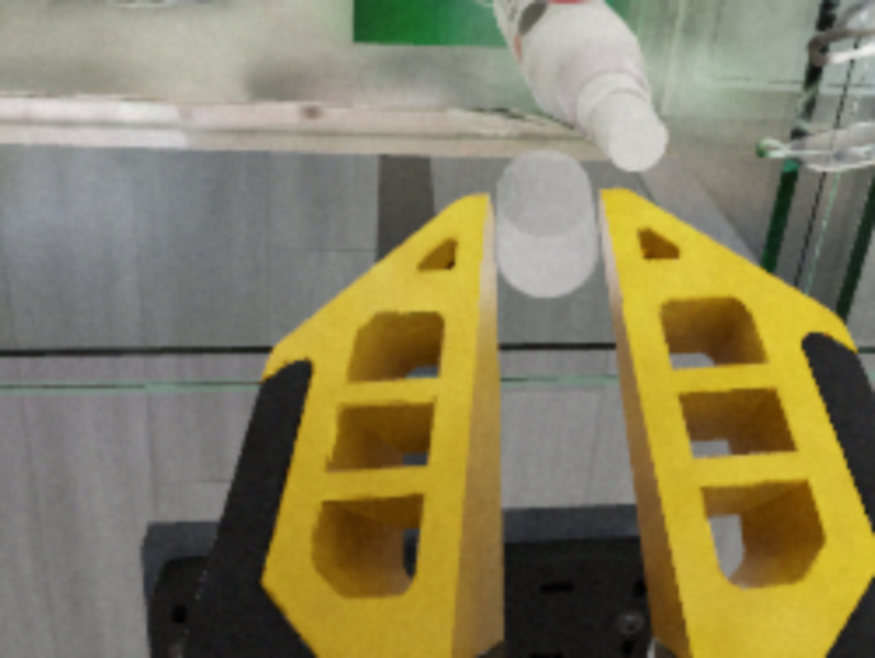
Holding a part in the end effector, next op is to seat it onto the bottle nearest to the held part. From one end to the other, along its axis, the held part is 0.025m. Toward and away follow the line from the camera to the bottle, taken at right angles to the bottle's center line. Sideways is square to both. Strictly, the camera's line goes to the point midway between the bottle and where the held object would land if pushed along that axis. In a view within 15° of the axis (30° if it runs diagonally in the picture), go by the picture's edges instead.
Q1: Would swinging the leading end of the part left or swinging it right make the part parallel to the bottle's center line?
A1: left
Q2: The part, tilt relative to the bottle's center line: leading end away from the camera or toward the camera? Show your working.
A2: Leading end at (544, 193)
20 mm back along its center line: (545, 239)
If it were straight, that would be at (565, 253)
The difference has a component of 20.1 px toward the camera
At about 5.61 px/mm, that's 20.1 / 5.61 = 3.6 mm
Its tail end leans asin(3.6 / 20) = 10° that way, so its leading end points away from the camera
So: away
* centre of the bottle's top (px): (637, 144)
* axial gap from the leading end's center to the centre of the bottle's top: 15.9 mm
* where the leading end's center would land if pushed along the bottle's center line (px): (530, 155)
